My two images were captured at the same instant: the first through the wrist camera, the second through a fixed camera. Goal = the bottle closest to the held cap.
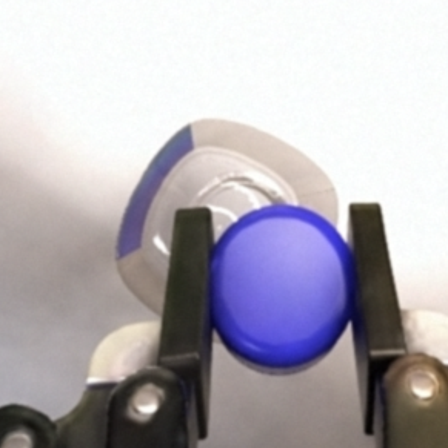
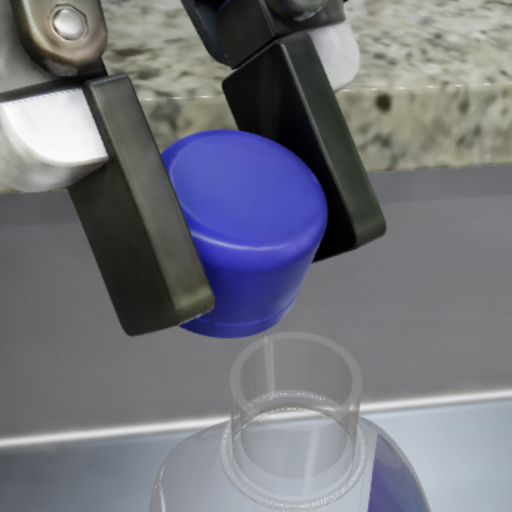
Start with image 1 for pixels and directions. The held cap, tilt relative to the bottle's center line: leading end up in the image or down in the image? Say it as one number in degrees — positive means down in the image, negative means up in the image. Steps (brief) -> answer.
Leading end at (280, 298)
20 mm back along its center line: (281, 280)
If it were straight, that would be at (289, 309)
The difference has a component of 28.3 px up in the image
At about 5.59 px/mm, that's 28.3 / 5.59 = 5.1 mm
Its back end leans asin(5.1 / 20) = 15° that way, so its leading end points down in the image
Final answer: 15
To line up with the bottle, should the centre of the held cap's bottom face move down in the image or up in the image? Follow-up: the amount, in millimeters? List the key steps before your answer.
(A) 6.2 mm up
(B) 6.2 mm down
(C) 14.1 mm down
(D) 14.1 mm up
Leading end at (280, 298), bottle at (242, 228)
Gap along the axis ≈ 21.2 mm
Pushed straight on, it lands at (272, 289)
Its miss has a component of 60.8 px down in the image
Scale that way ≈ 4.31 px/mm
Offset = 60.8 / 4.31 = 14.1 mm
Final answer: D
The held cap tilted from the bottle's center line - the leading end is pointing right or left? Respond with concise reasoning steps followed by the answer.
Leading end at (280, 298)
20 mm back along its center line: (281, 280)
If it were straight, that would be at (289, 309)
The difference has a component of 8.6 px left
At about 5.13 px/mm, that's 8.6 / 5.13 = 1.7 mm
Its back end leans asin(1.7 / 20) = 5° that way, so its leading end points right
Final answer: right
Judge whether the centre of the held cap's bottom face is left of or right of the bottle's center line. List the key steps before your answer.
Leading end at (280, 298), bottle at (242, 228)
Gap along the axis ≈ 21.2 mm
Pushed straight on, it lands at (272, 289)
Its miss has a component of 31.8 px right
Scale that way ≈ 4.03 px/mm
Offset = 31.8 / 4.03 = 7.9 mm
Final answer: right
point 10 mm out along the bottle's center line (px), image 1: (243, 229)
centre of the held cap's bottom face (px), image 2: (217, 270)
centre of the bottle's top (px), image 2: (296, 378)
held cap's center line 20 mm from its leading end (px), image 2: (240, 194)
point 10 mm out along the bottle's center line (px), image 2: (297, 341)
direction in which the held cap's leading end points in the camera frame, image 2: [-0.26, 0.62, 0.74]
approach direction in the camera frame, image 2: [-0.04, 0.75, 0.66]
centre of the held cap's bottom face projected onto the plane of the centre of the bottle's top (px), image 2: (220, 352)
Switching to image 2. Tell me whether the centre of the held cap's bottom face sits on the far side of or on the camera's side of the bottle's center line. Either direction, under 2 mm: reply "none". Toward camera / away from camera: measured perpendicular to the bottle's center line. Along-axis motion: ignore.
far side
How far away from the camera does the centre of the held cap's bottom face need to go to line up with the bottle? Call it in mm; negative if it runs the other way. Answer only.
-6.9
